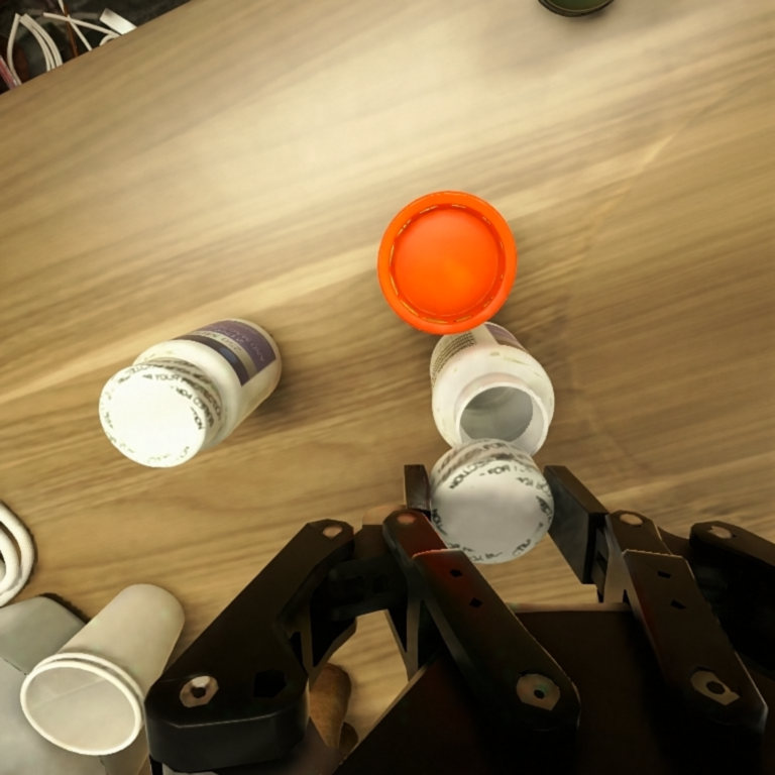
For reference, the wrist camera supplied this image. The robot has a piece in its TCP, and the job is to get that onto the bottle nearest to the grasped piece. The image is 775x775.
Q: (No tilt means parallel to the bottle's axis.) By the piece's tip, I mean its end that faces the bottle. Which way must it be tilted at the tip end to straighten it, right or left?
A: right
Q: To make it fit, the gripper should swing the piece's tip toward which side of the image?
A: Right
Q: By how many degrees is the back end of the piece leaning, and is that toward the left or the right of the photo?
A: 3°, toward the right.
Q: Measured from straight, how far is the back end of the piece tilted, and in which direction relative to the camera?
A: 4°, away from the camera
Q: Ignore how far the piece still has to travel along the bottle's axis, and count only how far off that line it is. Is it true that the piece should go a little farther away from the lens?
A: No
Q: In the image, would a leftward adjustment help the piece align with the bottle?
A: No
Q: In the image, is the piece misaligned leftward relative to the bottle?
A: Yes
